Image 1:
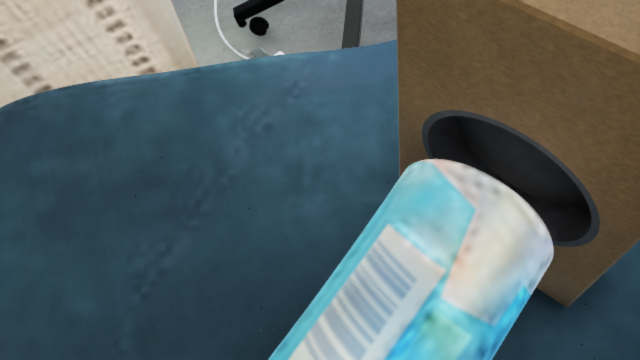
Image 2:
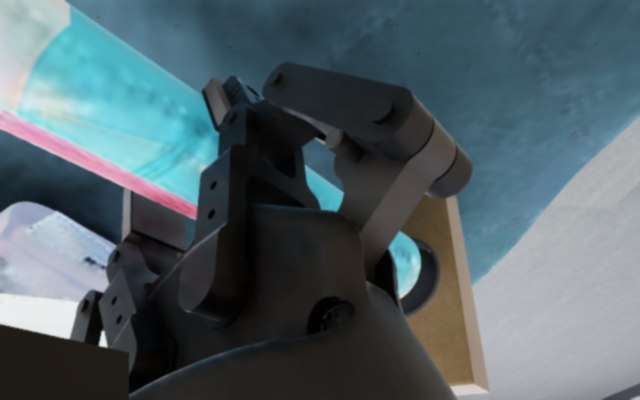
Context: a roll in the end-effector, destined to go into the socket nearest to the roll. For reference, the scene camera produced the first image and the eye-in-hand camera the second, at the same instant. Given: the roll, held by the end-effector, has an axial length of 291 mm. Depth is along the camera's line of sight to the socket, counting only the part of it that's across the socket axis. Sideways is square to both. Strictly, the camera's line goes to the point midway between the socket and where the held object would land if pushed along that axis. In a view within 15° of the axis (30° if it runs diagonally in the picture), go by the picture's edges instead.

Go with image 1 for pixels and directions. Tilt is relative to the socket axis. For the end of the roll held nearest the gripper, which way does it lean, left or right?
right
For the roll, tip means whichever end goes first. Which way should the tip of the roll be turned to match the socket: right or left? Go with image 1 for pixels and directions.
Right
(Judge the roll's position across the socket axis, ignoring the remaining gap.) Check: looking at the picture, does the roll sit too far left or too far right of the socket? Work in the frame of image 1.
Too far left
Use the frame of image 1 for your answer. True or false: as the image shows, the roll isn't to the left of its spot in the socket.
False
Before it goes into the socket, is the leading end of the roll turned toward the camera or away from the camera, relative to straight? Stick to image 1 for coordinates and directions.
away
